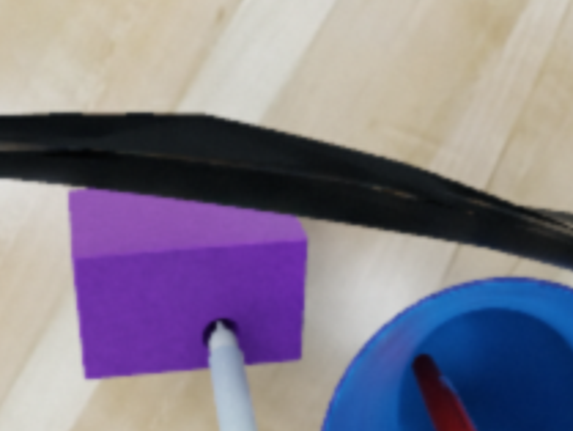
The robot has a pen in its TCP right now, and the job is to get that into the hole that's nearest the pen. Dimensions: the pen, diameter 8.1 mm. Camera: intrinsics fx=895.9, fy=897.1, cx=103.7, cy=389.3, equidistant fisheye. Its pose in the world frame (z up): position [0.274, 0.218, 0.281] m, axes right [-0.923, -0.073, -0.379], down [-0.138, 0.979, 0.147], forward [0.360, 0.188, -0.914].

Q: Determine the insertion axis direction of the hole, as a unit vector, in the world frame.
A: [0.42, -0.42, -0.80]

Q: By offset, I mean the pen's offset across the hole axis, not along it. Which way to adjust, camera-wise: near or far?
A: Far.

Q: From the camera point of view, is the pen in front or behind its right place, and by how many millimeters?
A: In front, 4.9 mm
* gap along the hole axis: 1.2 mm
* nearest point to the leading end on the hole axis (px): x=222, y=338
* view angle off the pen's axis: 38.3°

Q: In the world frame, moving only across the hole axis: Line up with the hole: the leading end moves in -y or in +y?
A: +y
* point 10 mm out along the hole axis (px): x=228, y=357
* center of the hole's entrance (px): x=221, y=335

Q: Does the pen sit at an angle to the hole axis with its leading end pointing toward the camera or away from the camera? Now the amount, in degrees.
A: toward, 4.5°

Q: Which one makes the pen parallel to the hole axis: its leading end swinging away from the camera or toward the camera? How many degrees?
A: away, 4.5°
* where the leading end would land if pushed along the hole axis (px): x=218, y=319
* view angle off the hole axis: 34.4°
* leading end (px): x=219, y=321

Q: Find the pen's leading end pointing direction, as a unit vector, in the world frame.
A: [0.37, -0.51, -0.77]
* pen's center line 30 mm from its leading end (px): x=234, y=404

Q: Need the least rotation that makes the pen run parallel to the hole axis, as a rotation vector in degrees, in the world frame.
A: [5, -2, 3]
